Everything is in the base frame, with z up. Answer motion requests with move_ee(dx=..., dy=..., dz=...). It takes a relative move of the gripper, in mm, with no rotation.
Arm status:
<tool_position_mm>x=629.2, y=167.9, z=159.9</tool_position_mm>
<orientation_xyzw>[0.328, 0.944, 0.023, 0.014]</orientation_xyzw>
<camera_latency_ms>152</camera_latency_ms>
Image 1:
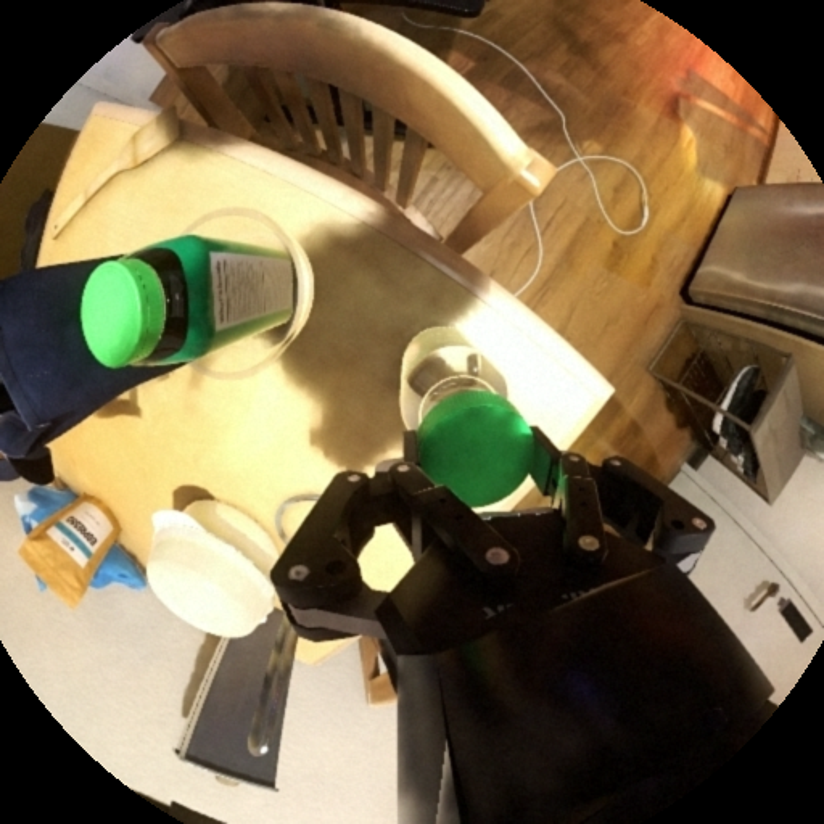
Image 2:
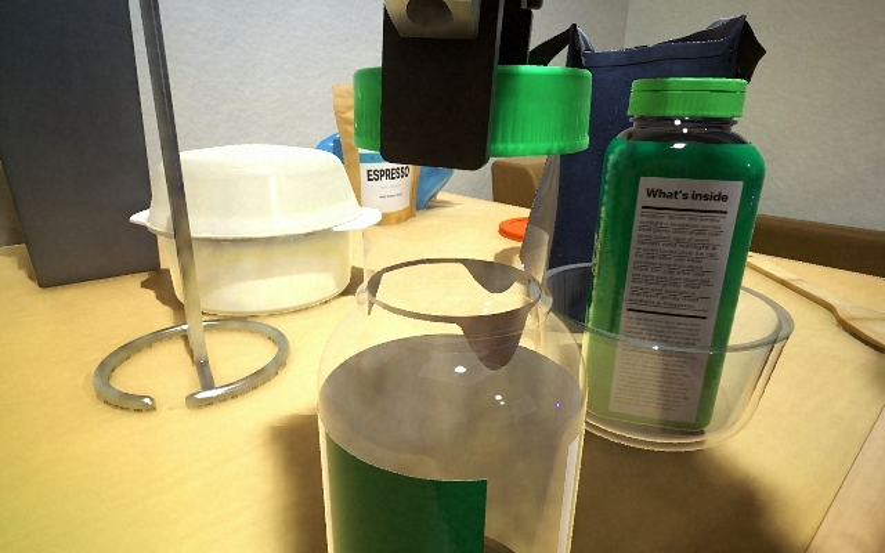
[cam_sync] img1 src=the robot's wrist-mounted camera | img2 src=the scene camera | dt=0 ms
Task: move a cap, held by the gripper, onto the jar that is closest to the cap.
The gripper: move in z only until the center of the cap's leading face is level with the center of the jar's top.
move_ee(dx=0.0, dy=0.0, dz=-40.4)
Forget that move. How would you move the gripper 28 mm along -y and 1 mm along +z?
move_ee(dx=0.0, dy=-28.0, dz=1.0)
